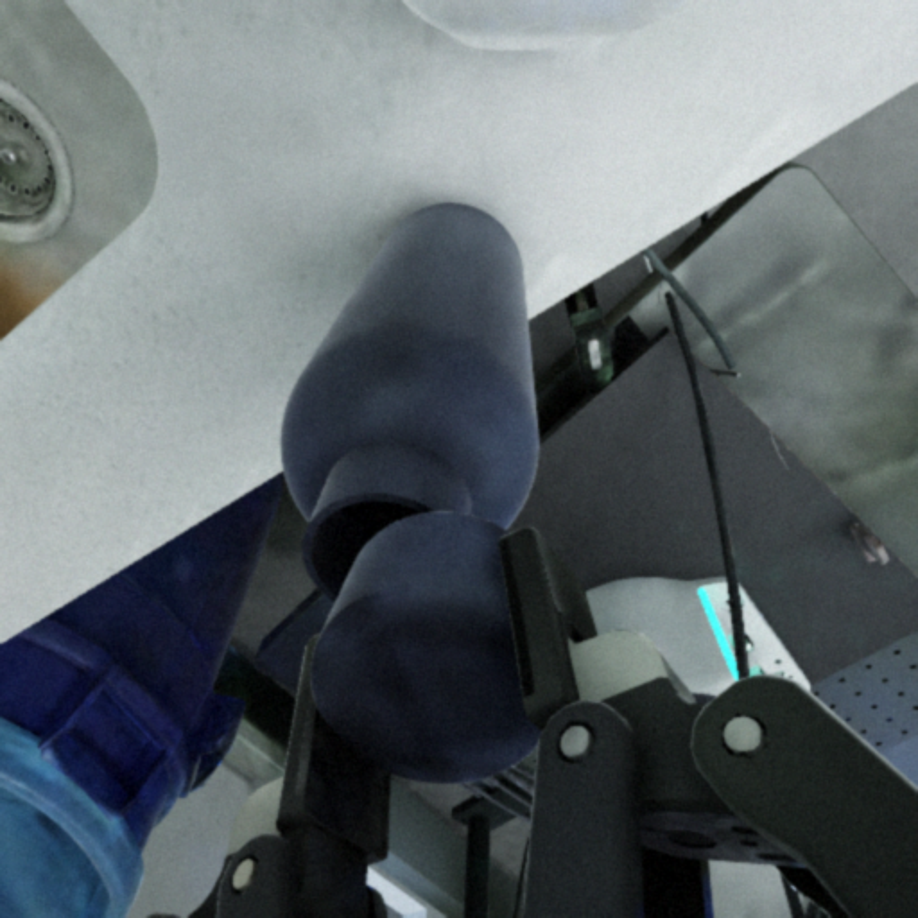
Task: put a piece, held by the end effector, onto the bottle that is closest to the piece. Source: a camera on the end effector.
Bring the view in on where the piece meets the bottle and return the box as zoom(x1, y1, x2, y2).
zoom(140, 300, 630, 790)
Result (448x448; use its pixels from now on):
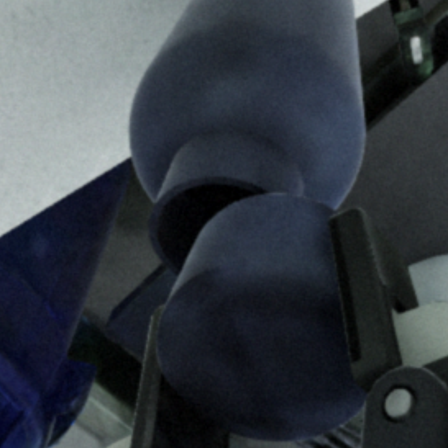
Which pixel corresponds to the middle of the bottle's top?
[223, 238]
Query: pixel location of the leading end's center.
[283, 274]
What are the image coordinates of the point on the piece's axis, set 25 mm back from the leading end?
[268, 351]
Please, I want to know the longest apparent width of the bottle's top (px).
151 px
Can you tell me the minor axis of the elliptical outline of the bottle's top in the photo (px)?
113 px
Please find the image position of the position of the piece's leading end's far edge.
[268, 345]
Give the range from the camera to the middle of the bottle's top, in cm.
14.4 cm
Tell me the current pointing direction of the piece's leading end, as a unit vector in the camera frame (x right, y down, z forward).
[0.10, -0.38, 0.92]
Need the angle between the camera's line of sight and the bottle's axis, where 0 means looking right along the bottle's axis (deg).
42 degrees
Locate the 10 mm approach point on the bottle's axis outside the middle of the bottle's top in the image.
[216, 267]
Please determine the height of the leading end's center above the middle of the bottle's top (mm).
10 mm
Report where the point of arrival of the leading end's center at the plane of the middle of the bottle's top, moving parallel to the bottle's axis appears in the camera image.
[285, 246]
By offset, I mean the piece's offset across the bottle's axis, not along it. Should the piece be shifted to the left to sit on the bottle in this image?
Yes
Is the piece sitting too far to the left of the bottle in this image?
No
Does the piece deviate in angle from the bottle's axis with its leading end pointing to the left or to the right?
Right
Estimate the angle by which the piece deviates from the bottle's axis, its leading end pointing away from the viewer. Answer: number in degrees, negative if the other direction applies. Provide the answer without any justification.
9
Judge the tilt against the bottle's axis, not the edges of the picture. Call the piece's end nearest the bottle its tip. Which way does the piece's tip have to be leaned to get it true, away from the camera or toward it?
Toward
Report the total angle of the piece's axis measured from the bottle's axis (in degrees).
10 degrees
